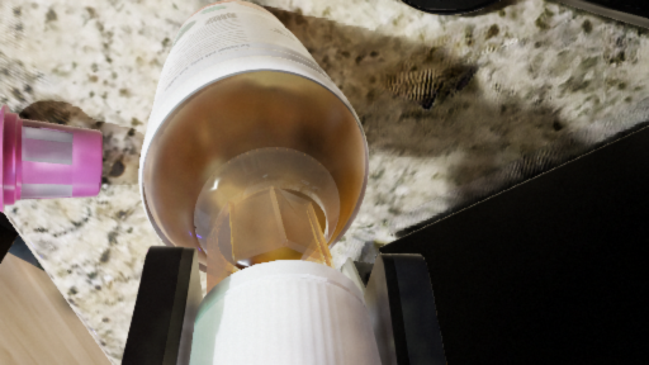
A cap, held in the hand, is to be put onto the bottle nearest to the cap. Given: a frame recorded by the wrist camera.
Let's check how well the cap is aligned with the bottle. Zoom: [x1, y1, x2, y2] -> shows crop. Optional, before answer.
[150, 65, 450, 365]
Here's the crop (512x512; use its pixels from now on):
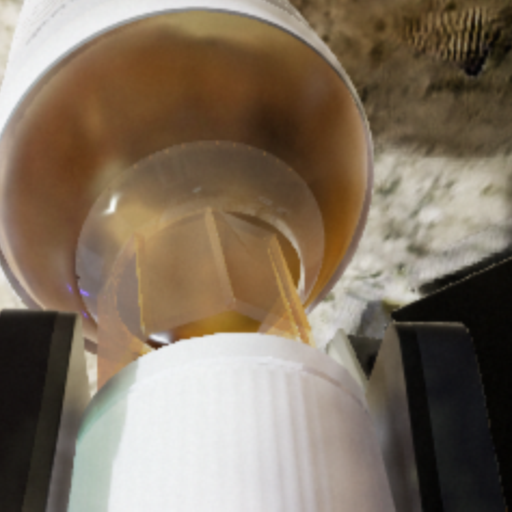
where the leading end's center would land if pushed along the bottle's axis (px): (217, 398)
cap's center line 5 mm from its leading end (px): (230, 483)
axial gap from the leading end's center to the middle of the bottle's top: 7.4 mm
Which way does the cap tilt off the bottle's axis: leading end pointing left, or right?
right
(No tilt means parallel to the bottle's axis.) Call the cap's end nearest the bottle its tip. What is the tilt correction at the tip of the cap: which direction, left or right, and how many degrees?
Left, 4.8°
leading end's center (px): (226, 443)
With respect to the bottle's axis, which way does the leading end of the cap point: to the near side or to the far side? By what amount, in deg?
7.8 deg to the near side
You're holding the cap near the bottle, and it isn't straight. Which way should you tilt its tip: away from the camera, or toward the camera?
away
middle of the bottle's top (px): (218, 398)
